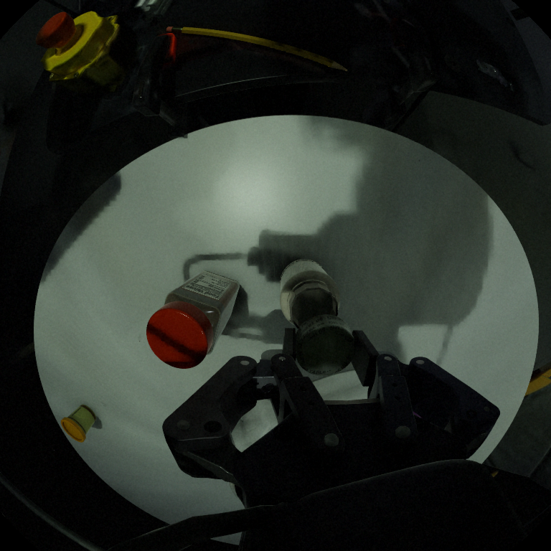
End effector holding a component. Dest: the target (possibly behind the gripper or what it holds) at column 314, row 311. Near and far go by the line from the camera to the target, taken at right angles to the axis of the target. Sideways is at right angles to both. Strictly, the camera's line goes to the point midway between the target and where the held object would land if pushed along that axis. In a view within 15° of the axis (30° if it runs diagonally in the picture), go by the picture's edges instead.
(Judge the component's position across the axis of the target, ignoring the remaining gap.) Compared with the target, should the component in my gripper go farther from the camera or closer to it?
It should go closer to the camera.
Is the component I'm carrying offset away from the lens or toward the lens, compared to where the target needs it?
It's offset away from the lens.
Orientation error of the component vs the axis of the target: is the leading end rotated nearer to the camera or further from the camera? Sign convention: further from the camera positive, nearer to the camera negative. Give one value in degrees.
-4
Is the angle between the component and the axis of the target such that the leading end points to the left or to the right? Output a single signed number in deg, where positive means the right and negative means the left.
3
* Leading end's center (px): (323, 340)
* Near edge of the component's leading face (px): (314, 316)
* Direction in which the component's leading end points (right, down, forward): [0.04, -0.30, 0.95]
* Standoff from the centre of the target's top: 0.71 cm
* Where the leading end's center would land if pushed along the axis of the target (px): (321, 335)
